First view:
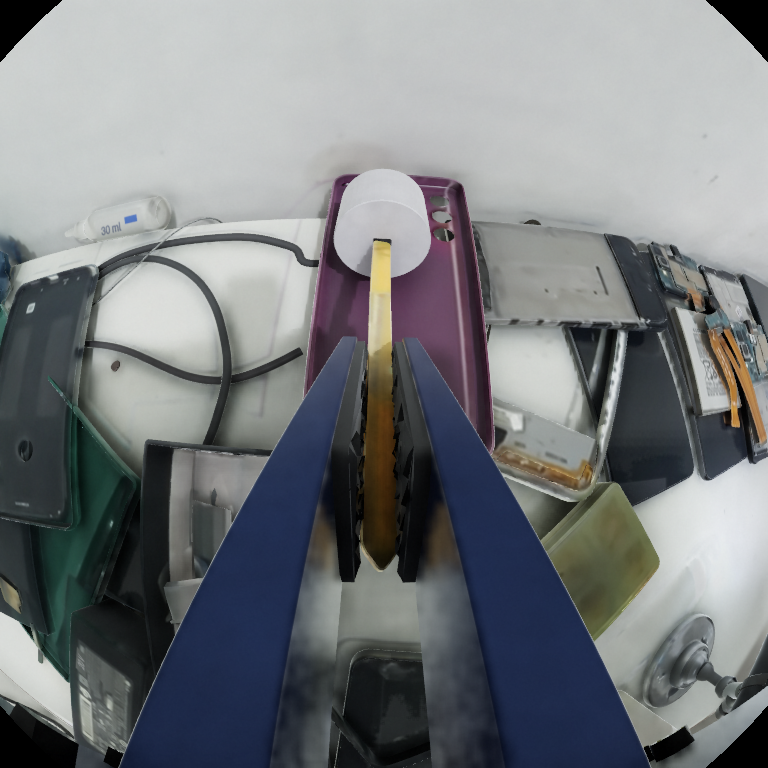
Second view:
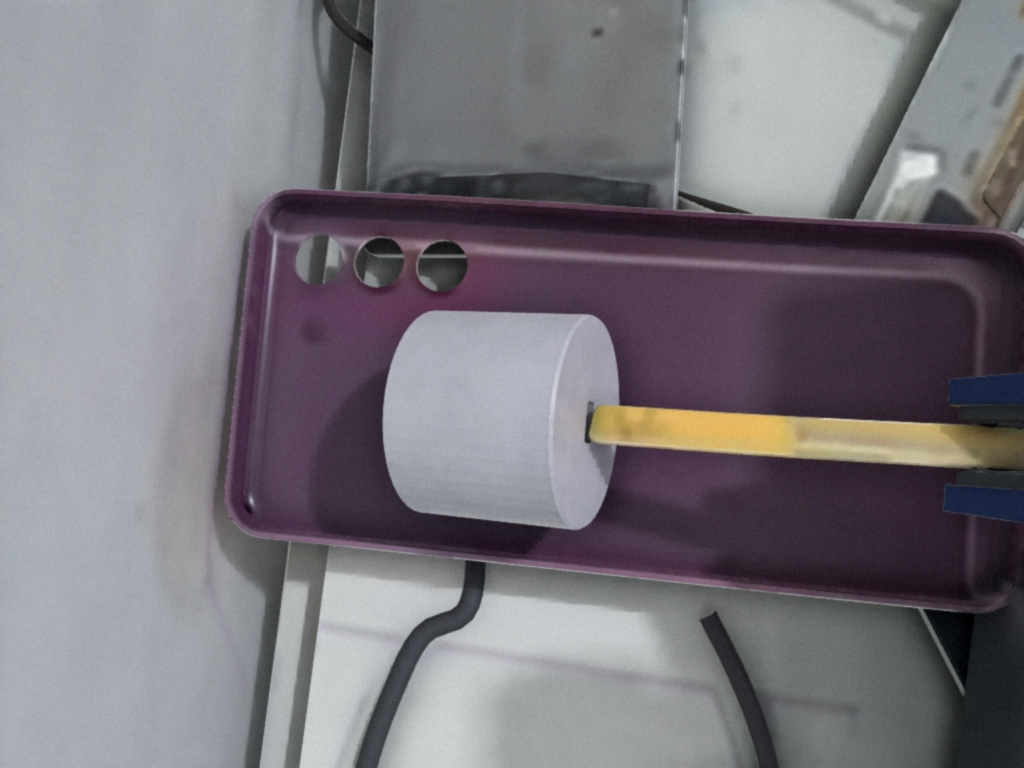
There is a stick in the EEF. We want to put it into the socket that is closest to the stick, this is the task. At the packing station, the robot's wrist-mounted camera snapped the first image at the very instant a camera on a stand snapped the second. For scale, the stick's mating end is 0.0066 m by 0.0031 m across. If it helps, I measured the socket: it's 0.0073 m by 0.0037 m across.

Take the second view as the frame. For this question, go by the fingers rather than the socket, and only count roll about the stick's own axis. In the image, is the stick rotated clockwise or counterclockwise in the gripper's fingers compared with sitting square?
clockwise

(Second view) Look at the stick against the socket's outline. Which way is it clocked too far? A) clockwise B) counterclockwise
A

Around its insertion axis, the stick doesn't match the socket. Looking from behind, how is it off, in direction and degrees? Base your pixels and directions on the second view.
Clockwise by 6°

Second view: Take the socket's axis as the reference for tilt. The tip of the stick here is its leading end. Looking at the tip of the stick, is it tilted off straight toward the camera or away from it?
Away

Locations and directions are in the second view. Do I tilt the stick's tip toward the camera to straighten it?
Yes.

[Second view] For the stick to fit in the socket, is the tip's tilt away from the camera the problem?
Yes
